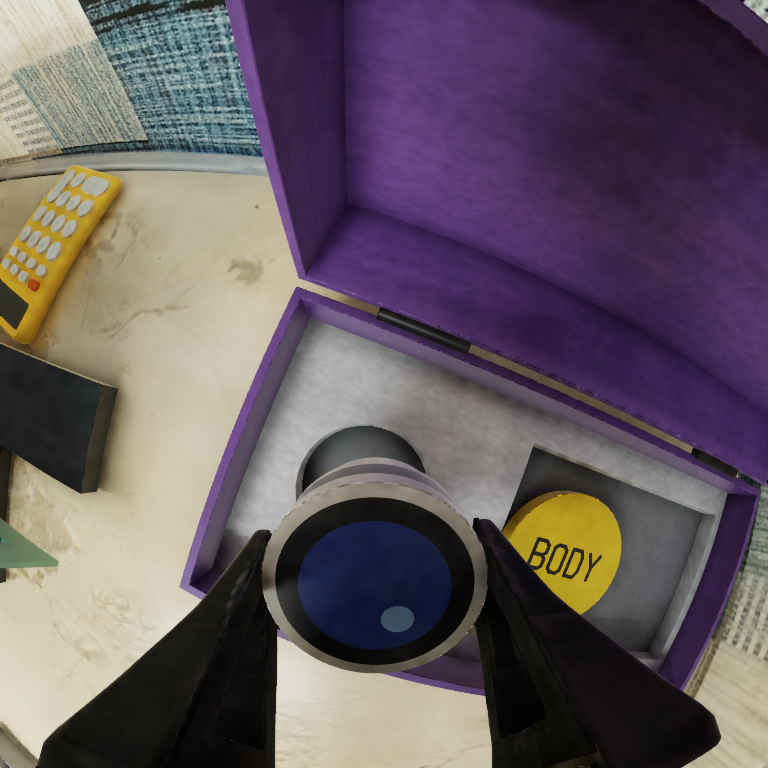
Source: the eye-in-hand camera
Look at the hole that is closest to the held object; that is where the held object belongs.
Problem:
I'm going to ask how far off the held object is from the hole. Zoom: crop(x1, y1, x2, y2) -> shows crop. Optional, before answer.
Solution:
crop(170, 350, 470, 650)
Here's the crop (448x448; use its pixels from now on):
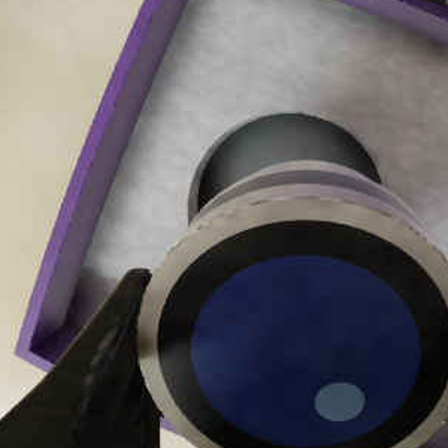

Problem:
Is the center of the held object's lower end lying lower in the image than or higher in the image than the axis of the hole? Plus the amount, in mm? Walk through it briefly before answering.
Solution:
Leading end at (307, 262), hole at (289, 213)
Gap along the axis ≈ 28.2 mm
Pushed straight in, it lands at (306, 241)
Its miss has a component of 27.9 px toward the bottom of the picture
Scale that way ≈ 3.49 px/mm
Offset = 27.9 / 3.49 = 8.0 mm
Answer: Lower, 8.0 mm

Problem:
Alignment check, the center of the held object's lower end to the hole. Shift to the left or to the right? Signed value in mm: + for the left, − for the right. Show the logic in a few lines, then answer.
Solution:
Leading end at (307, 262), hole at (289, 213)
Gap along the axis ≈ 28.2 mm
Pushed straight in, it lands at (306, 241)
Its miss has a component of 17.6 px to the right
Scale that way ≈ 3.59 px/mm
Offset = 17.6 / 3.59 = 4.9 mm
Answer: 4.9

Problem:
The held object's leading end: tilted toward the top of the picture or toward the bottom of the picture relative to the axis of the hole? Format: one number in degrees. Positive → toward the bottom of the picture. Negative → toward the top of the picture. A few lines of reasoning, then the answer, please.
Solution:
Leading end at (307, 262)
30 mm back along its center line: (306, 317)
If it were straight, that would be at (308, 297)
The difference has a component of 20.0 px toward the bottom of the picture
At about 5.13 px/mm, that's 20.0 / 5.13 = 3.9 mm
Its tail end leans asin(3.9 / 30) = 7° that way, so its leading end points toward the top of the picture
Answer: -7

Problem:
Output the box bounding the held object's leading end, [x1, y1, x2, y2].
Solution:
[202, 160, 411, 353]

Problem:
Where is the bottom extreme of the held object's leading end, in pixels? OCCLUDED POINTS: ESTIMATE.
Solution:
(307, 353)

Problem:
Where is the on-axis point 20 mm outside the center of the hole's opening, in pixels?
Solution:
(287, 223)

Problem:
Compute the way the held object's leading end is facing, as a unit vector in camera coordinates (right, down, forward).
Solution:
[-0.01, 0.02, 1.00]

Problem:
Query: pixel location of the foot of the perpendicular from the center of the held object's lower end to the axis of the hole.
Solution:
(285, 229)
